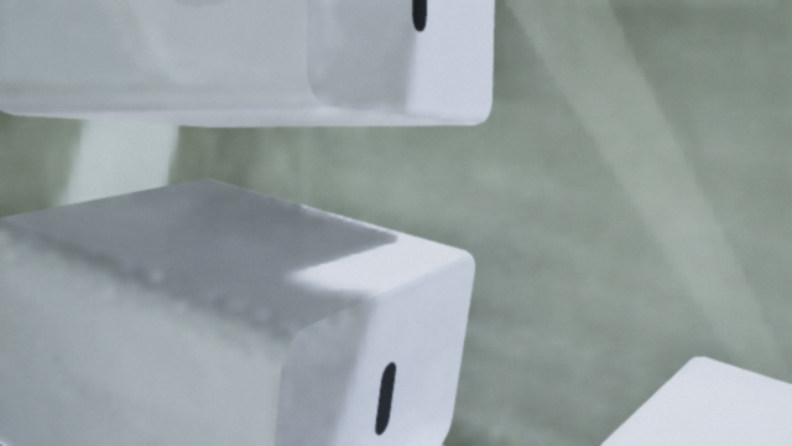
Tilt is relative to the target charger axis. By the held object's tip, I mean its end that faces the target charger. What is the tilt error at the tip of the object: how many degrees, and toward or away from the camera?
12° toward the camera
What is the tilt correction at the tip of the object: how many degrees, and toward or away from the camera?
12° away from the camera
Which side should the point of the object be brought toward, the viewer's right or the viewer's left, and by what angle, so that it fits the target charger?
The viewer's left, 5°
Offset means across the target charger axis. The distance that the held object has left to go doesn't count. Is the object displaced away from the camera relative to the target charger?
Yes
